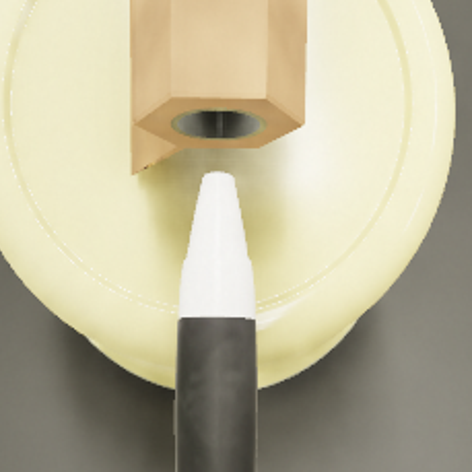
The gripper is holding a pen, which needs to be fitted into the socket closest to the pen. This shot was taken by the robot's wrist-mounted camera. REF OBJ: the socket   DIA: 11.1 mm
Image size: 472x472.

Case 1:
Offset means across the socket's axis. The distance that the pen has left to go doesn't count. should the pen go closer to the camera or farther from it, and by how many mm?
farther from the camera, 2.8 mm

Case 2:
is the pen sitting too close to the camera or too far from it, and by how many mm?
too close to the camera, 2.8 mm
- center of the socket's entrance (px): (218, 125)
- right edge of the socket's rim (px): (260, 125)
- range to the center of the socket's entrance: 11.2 cm
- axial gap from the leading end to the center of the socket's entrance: 7.3 mm
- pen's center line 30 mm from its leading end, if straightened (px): (216, 404)
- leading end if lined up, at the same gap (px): (218, 181)
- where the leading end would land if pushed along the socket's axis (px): (218, 118)
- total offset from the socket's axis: 2.8 mm
